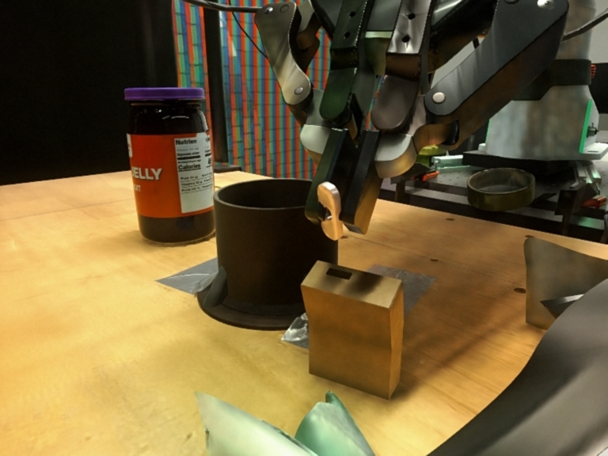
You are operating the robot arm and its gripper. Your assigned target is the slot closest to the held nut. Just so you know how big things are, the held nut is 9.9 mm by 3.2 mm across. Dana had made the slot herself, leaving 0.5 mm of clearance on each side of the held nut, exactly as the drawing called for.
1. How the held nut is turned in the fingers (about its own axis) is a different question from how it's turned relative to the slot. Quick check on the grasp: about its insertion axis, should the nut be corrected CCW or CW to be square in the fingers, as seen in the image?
CCW
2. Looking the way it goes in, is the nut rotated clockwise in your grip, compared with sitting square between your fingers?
Yes
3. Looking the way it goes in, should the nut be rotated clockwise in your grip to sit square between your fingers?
No
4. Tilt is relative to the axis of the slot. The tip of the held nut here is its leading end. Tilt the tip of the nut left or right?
Right
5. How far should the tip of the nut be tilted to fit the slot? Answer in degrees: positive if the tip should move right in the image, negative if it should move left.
+2°
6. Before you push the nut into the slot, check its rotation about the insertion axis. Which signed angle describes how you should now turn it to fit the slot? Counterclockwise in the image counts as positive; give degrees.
+25°
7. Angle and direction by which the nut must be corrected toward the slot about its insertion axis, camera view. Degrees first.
25° counterclockwise
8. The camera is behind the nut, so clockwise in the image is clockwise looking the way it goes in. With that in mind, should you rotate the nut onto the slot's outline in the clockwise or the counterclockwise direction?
Rotate it in the counterclockwise direction.
